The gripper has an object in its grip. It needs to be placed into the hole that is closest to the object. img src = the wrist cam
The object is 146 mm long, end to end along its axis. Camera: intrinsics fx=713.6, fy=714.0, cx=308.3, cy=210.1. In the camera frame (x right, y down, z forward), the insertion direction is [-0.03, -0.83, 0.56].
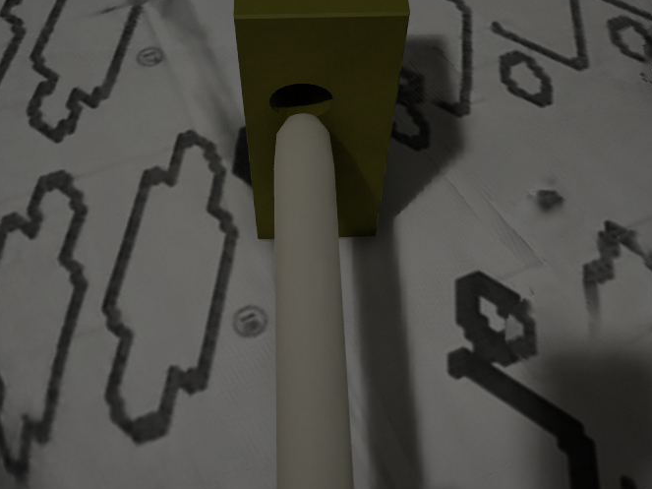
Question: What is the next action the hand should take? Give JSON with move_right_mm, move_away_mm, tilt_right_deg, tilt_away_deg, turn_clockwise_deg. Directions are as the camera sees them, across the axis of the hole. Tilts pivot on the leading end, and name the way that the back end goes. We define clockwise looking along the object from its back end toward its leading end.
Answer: {"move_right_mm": -0.1, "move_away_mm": -3.2, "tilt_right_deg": 0, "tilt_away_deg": 1, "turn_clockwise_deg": 0}
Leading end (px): [302, 121]
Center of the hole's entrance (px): [301, 101]
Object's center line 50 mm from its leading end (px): [310, 337]
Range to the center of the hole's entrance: 15.3 cm
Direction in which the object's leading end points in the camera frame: [-0.03, -0.82, 0.57]
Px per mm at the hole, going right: 4.7
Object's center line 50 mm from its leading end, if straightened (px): [309, 338]
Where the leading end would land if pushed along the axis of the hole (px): [302, 111]
